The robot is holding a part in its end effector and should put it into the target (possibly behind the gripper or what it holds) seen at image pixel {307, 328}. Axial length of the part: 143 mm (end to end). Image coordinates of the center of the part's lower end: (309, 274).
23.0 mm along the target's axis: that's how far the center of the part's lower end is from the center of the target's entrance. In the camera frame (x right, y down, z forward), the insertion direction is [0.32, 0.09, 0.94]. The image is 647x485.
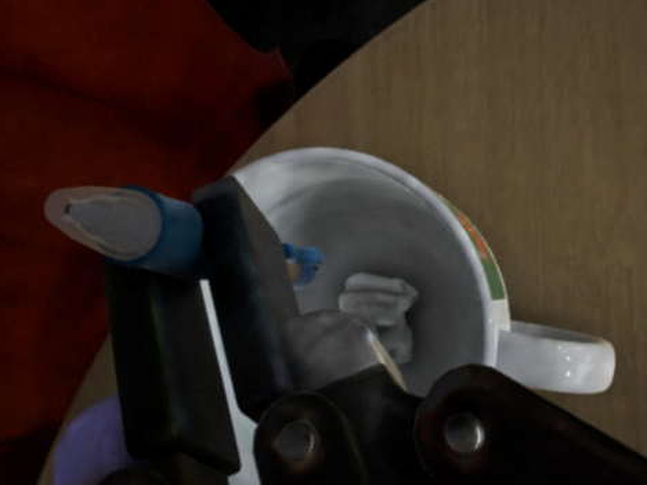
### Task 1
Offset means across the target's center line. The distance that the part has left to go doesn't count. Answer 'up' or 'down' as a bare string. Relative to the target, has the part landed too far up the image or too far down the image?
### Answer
up
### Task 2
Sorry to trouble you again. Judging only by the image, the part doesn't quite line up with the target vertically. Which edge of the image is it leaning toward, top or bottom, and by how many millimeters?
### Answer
Top, 16.5 mm
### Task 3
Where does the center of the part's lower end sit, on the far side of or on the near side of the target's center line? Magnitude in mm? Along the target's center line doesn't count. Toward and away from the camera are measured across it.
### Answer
near side, 10.5 mm
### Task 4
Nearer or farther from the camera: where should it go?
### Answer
farther
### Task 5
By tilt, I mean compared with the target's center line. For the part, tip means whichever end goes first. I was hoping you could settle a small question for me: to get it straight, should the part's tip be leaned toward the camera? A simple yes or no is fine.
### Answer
Yes
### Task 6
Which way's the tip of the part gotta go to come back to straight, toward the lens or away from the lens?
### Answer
Toward
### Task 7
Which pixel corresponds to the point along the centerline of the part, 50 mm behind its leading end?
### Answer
(269, 264)
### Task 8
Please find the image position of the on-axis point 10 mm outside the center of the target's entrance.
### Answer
(295, 330)
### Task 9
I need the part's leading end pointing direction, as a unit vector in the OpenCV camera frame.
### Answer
[0.13, 0.12, 0.98]
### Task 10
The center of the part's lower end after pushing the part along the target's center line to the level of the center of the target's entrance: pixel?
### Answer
(335, 276)
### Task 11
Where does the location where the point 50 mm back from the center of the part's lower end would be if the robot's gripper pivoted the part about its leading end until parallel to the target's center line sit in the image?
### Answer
(229, 270)
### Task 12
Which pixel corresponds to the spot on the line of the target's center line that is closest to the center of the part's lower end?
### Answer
(278, 332)
